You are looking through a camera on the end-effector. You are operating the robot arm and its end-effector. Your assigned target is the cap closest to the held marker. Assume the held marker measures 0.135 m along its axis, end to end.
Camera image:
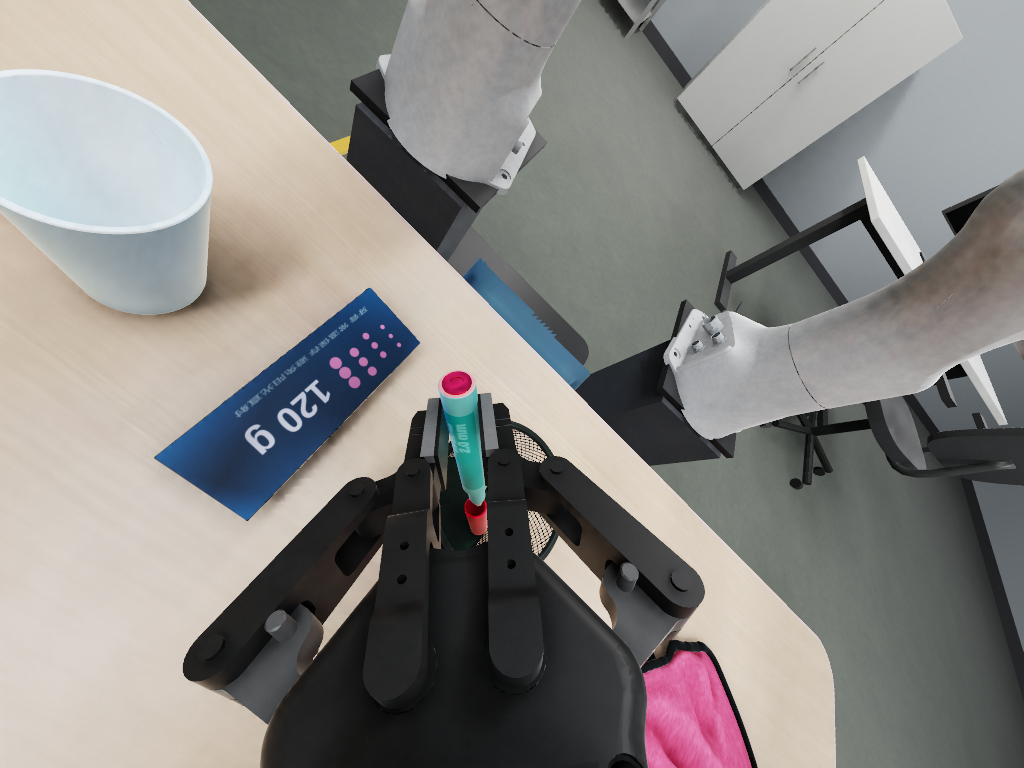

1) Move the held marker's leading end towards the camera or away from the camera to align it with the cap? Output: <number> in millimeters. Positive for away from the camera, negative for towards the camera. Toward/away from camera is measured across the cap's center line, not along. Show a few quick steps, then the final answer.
Leading end at (478, 504), cap at (475, 506)
Gap along the axis ≈ 6.8 mm
Pushed straight in, it lands at (479, 507)
Its miss has a component of 2.2 px towards the camera
Scale that way ≈ 1.34 px/mm
Offset = 2.2 / 1.34 = 1.6 mm
Final answer: 1.6
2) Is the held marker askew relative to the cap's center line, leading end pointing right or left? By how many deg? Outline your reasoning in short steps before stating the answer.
Leading end at (478, 504)
50 mm back along its center line: (473, 472)
If it were straight, that would be at (473, 472)
The difference has a component of 0.9 px left
At about 1.67 px/mm, that's 0.9 / 1.67 = 0.5 mm
Its rear end leans asin(0.5 / 50) = 1° that way, so its leading end points right
Final answer: 1° right
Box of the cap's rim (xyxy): [465, 497, 484, 516]
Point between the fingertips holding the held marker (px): (462, 420)
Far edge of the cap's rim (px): (474, 497)
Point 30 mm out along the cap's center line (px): (472, 489)
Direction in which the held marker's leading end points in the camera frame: [0.00, 0.64, 0.77]
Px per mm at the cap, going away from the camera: 1.3
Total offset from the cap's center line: 3.0 mm
